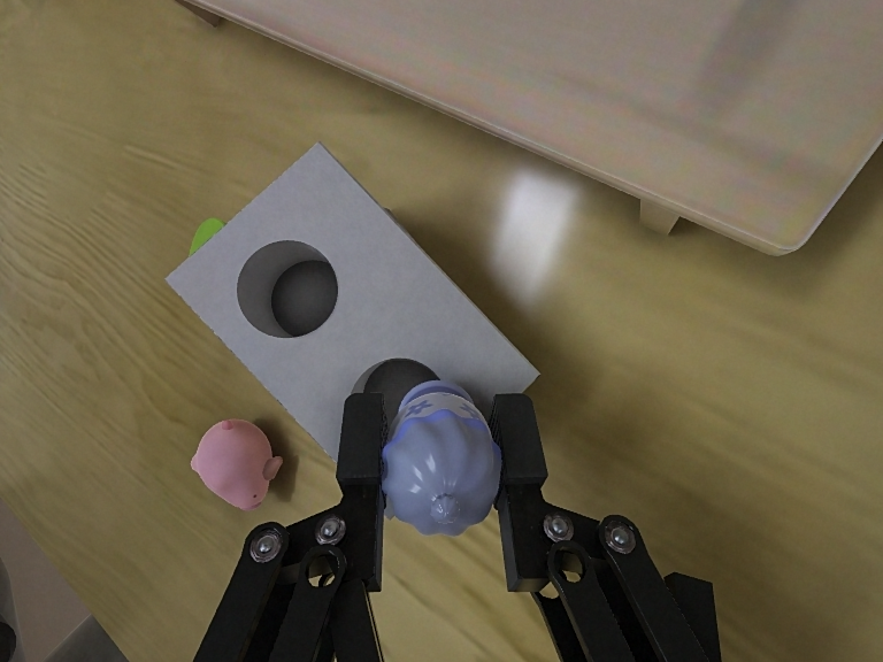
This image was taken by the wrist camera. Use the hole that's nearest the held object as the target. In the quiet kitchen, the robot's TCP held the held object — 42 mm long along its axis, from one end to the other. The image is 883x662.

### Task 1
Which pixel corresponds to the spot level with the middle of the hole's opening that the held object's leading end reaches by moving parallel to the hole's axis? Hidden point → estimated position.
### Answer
(436, 414)

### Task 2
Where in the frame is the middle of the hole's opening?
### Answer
(399, 408)

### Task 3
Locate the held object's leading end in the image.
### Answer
(437, 417)

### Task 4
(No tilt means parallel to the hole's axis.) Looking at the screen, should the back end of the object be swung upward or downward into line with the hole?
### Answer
upward

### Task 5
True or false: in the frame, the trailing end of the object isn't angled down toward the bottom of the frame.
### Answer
False

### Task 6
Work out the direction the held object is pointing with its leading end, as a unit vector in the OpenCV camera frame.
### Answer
[-0.04, -0.18, 0.98]

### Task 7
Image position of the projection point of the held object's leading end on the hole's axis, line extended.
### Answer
(397, 410)

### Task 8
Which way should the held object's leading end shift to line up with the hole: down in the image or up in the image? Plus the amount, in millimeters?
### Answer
up, 1.7 mm

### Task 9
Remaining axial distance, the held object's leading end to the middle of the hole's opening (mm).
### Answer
Unclear from nearly end-on: roughly 2 to 15 mm. A side view would help.
